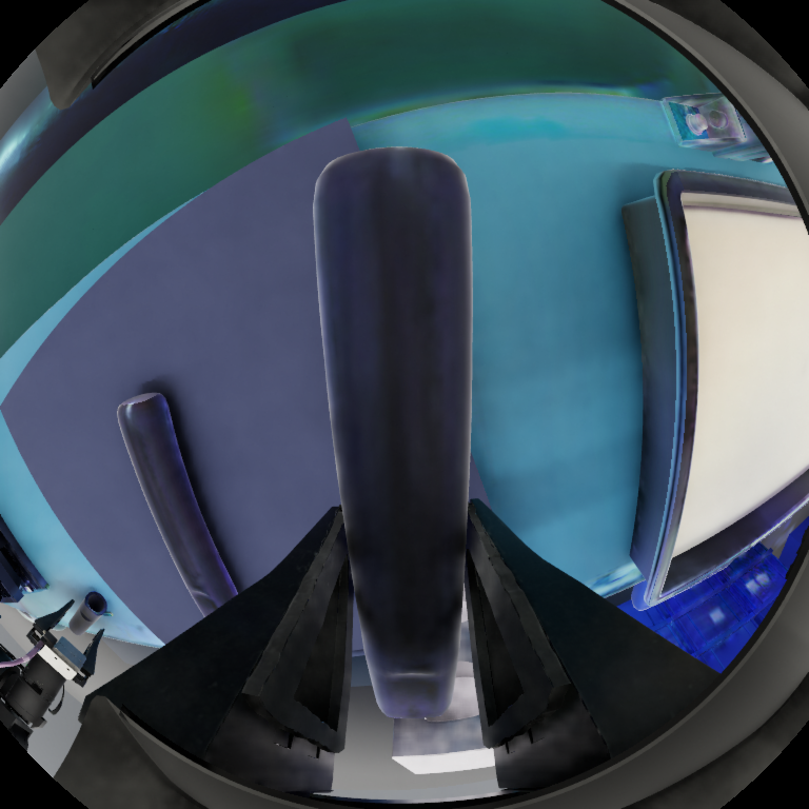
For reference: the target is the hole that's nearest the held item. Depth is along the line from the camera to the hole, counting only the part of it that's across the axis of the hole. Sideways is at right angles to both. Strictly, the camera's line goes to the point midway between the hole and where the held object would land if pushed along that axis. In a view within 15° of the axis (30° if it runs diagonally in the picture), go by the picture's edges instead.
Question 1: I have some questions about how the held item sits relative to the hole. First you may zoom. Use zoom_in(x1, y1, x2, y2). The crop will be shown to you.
zoom_in(210, 400, 550, 740)
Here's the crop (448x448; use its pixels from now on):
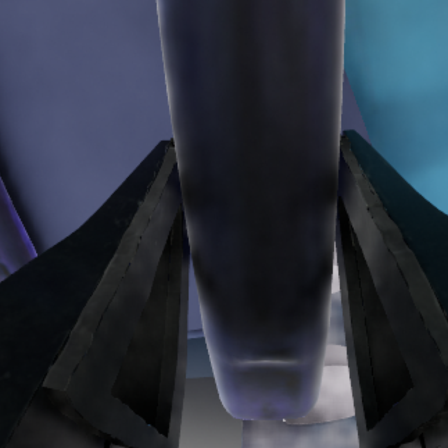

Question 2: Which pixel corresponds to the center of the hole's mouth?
(319, 385)

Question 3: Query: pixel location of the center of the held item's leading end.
(269, 385)

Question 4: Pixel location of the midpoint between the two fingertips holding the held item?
(259, 158)

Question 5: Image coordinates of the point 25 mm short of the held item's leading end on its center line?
(267, 350)

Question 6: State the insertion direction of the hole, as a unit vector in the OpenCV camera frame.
[0.26, 0.91, 0.31]

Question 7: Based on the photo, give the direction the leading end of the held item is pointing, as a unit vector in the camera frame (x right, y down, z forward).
[0.04, 0.95, 0.30]

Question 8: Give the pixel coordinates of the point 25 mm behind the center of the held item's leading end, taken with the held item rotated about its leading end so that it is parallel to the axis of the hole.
(248, 353)

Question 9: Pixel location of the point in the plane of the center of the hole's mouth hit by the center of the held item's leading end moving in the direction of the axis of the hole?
(275, 393)
